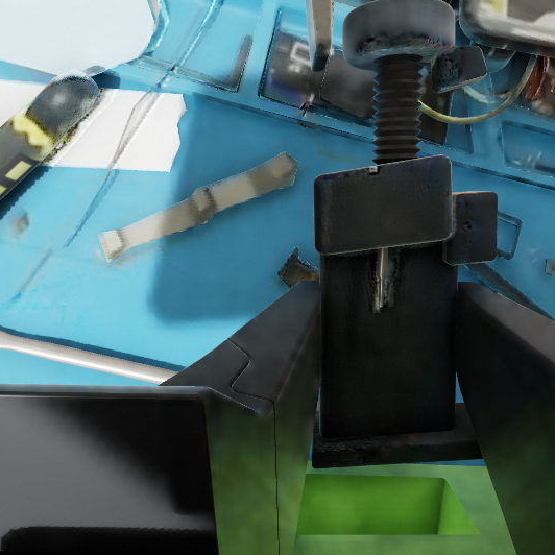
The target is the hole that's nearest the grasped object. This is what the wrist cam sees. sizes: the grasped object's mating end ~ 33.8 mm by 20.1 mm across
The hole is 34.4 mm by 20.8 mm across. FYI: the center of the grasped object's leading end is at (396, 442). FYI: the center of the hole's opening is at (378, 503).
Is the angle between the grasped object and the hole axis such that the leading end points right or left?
right
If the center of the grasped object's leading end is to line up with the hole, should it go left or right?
left
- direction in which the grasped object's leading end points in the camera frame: [0.05, 0.99, 0.14]
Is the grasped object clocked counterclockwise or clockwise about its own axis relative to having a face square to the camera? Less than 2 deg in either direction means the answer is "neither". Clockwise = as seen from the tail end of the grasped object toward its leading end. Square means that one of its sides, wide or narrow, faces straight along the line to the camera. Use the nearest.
counterclockwise
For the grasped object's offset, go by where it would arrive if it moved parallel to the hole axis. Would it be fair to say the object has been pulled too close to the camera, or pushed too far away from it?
pushed
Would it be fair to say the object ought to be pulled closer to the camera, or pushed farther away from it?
pulled
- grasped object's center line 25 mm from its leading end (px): (393, 320)
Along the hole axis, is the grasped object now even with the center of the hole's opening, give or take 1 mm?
no
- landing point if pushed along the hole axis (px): (389, 496)
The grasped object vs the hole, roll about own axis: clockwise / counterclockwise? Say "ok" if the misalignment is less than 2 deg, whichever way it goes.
clockwise
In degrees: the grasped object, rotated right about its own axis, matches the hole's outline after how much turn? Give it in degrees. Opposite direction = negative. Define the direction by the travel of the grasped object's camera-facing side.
+7
